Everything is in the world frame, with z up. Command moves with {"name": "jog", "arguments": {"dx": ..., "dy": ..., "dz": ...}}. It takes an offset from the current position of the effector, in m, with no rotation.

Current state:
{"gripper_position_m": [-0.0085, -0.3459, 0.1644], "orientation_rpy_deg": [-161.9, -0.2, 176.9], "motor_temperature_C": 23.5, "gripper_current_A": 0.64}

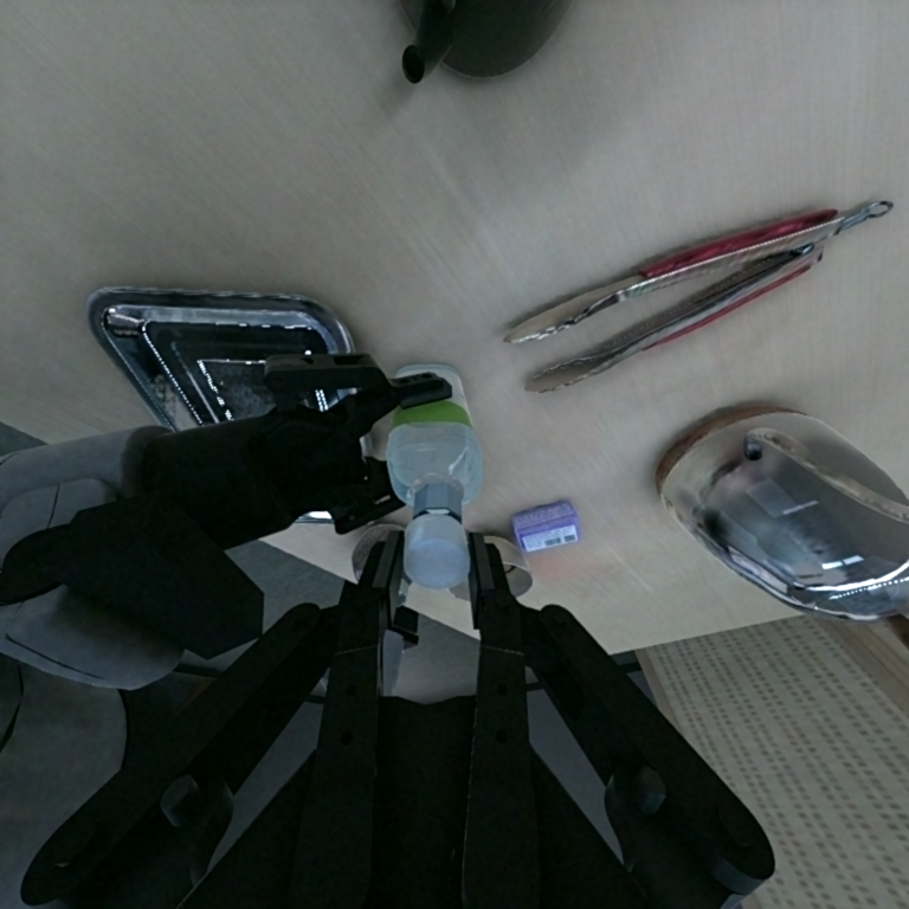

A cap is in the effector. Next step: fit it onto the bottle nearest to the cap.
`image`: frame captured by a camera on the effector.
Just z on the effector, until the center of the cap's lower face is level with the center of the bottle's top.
{"name": "jog", "arguments": {"dx": 0.0000, "dy": 0.0000, "dz": -0.0057}}

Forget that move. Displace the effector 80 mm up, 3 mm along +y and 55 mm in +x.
{"name": "jog", "arguments": {"dx": 0.0550, "dy": 0.0030, "dz": 0.0800}}

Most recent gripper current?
0.64 A
